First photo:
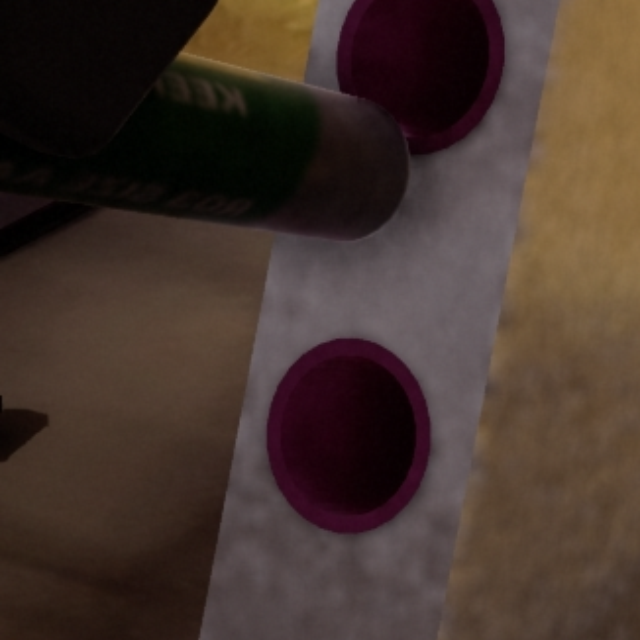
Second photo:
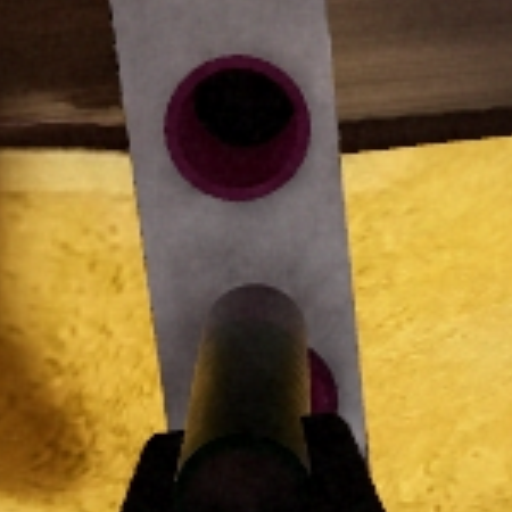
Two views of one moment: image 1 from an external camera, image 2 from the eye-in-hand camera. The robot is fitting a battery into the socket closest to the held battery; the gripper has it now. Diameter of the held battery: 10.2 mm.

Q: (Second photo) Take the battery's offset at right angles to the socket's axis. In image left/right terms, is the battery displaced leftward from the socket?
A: Yes
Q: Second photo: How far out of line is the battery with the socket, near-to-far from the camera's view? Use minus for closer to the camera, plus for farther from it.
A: -9 mm
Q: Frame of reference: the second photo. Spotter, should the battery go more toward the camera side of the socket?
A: No
